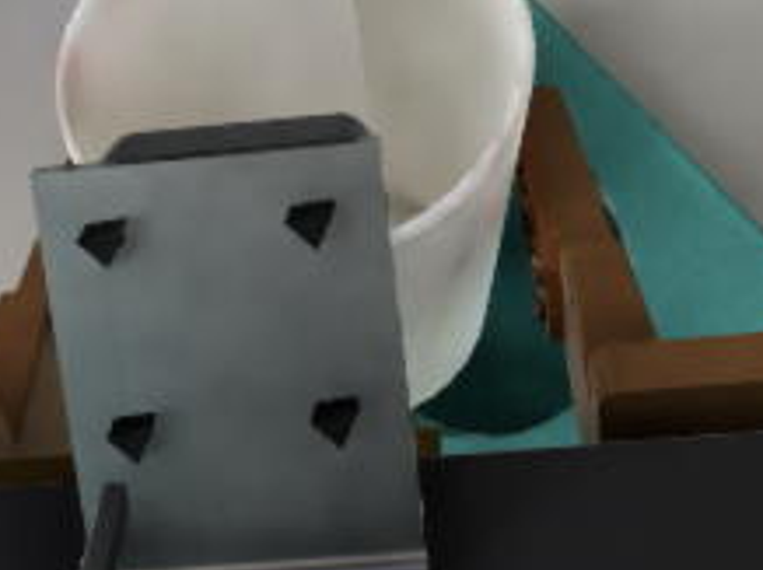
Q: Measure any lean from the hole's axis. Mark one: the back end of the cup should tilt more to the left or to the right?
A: left
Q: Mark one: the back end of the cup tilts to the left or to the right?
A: right
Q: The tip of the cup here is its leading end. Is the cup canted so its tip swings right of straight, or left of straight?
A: Left
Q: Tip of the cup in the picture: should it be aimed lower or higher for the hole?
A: higher
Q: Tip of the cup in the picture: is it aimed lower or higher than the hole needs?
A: lower
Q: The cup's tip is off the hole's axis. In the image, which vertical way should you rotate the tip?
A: Up
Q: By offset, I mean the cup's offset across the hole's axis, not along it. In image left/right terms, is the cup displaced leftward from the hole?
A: Yes
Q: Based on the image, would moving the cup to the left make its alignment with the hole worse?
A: Yes
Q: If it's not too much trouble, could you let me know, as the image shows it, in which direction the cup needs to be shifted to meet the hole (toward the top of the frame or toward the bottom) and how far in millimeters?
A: Toward the top of the frame, 4.7 mm
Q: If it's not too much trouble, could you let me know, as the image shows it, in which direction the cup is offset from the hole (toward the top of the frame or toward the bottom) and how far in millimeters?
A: Toward the bottom of the frame, 4.7 mm
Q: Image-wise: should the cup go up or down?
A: Up
